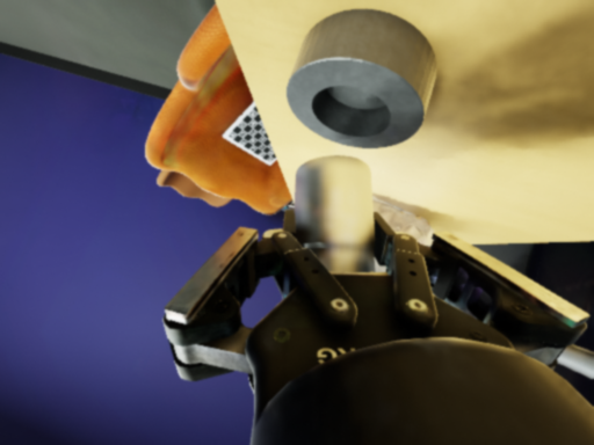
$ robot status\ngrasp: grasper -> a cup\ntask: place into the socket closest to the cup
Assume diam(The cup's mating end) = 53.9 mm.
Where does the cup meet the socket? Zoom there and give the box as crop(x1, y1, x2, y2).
crop(200, 40, 520, 360)
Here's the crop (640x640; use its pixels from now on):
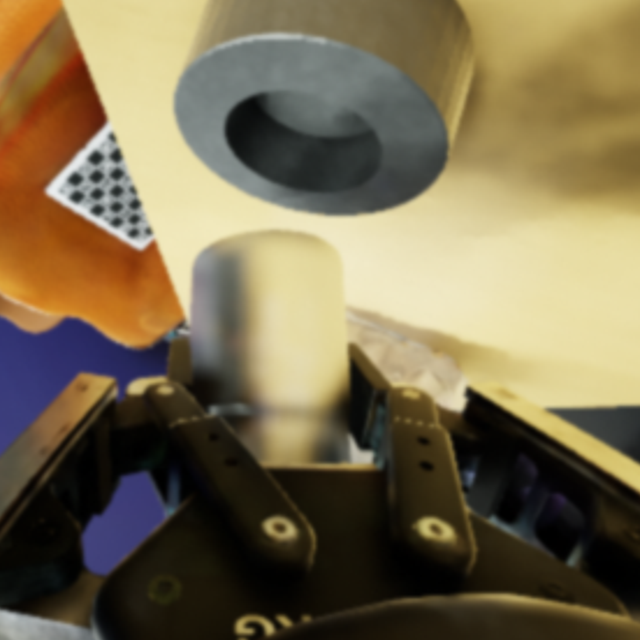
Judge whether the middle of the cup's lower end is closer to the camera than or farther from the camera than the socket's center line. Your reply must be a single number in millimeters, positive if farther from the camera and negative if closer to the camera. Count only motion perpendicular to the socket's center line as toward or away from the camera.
8.0
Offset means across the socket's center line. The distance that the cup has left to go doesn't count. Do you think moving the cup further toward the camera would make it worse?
No
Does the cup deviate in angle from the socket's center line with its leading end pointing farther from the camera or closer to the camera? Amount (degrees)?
3 deg farther
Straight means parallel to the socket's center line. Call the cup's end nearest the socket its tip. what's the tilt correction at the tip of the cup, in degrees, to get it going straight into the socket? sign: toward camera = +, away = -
+3°
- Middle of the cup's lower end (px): (265, 256)
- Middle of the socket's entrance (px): (300, 149)
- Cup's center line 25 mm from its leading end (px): (266, 323)
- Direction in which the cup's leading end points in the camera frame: [0.01, -0.99, 0.16]
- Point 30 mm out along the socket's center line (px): (274, 227)
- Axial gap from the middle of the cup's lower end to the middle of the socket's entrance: 38.0 mm
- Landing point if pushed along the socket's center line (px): (296, 161)
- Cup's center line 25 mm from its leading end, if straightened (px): (244, 321)
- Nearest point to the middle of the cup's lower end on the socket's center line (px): (267, 248)
